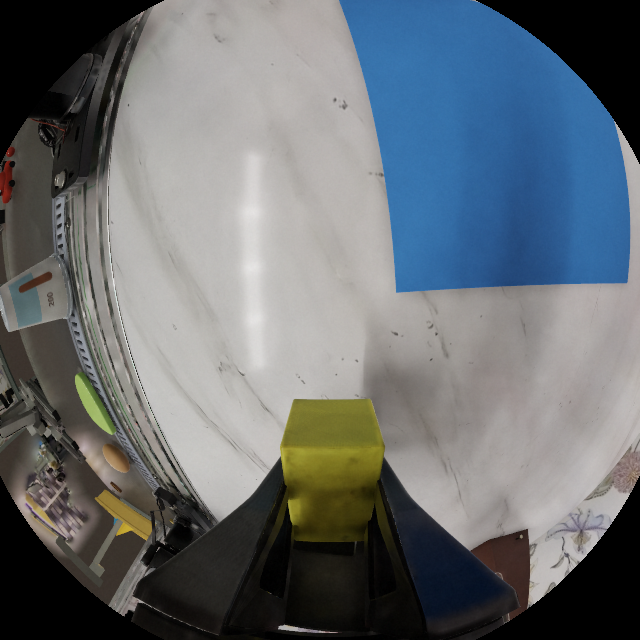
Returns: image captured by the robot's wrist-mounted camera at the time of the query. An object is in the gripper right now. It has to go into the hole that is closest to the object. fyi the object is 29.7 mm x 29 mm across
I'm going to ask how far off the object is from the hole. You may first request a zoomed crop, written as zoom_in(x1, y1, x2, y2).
zoom_in(210, 360, 460, 610)
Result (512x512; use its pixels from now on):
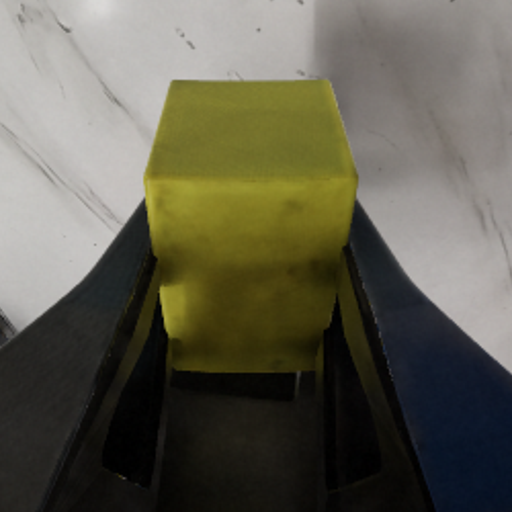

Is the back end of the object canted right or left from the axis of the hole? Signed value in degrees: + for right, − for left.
0.8

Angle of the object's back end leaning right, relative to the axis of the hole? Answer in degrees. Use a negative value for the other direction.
0.8

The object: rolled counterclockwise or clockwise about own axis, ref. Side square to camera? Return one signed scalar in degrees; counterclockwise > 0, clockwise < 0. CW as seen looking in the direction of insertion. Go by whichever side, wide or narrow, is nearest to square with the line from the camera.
0.8

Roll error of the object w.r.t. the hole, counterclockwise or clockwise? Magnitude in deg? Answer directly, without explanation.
counterclockwise, 7.1°

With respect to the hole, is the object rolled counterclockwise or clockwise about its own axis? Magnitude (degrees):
counterclockwise, 7.1°

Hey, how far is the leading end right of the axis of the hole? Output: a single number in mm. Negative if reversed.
3

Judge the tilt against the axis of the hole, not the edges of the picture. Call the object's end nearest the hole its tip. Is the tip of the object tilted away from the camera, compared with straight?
No

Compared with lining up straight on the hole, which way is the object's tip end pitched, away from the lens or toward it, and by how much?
Toward the lens, 10.0°

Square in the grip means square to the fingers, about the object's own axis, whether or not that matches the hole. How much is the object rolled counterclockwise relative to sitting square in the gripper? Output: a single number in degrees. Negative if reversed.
0.7

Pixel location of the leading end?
(246, 321)

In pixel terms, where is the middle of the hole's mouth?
(233, 337)

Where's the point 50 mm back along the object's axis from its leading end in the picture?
(250, 159)

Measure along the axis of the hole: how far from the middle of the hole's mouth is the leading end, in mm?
10 mm

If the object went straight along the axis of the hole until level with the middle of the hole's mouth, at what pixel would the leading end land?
(246, 336)

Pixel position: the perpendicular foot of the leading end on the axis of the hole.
(233, 322)
